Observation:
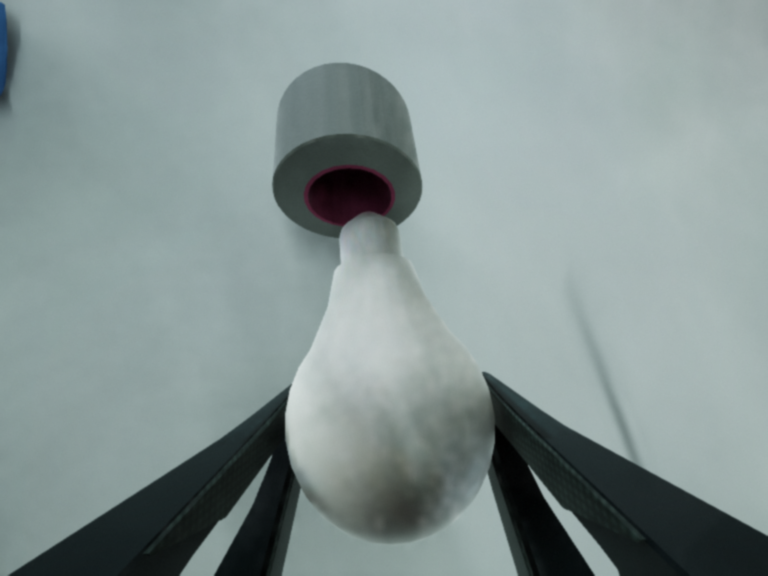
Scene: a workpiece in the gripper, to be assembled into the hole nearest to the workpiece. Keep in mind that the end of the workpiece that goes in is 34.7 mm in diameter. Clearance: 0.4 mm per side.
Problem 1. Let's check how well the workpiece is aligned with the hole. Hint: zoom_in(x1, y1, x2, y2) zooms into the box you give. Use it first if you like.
zoom_in(140, 40, 600, 500)
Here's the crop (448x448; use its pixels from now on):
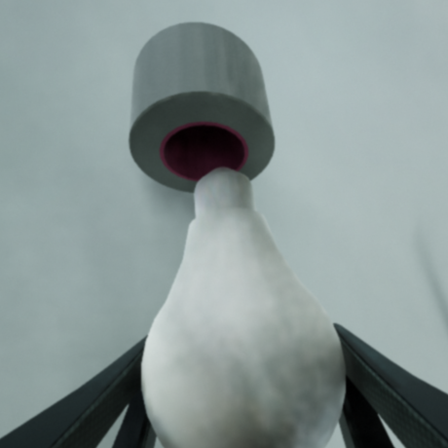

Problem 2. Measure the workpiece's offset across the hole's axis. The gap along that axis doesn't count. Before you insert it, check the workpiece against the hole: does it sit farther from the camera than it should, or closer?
Farther

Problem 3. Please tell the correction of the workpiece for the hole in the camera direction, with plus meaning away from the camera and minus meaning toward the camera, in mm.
-4 mm

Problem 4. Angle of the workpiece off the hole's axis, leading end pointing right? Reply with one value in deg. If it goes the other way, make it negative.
-1.2

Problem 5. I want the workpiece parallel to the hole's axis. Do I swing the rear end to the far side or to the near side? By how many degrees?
0.2 deg to the near side

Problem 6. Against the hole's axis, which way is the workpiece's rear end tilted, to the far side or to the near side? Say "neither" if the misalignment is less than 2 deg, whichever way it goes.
neither

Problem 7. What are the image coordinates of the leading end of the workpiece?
(221, 173)

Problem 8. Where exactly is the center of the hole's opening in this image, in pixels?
(205, 156)

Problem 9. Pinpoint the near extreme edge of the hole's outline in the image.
(201, 124)

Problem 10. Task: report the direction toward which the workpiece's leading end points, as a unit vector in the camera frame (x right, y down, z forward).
[-0.12, -0.93, 0.34]

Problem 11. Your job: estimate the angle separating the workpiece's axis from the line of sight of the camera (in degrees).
54.5

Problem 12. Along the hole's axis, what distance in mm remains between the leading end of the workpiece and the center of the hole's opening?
7 mm

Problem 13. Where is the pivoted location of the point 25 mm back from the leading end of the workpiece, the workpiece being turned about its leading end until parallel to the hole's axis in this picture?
(226, 224)

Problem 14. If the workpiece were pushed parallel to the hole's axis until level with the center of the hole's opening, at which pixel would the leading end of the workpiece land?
(220, 160)

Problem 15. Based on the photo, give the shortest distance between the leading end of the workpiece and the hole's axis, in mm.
8
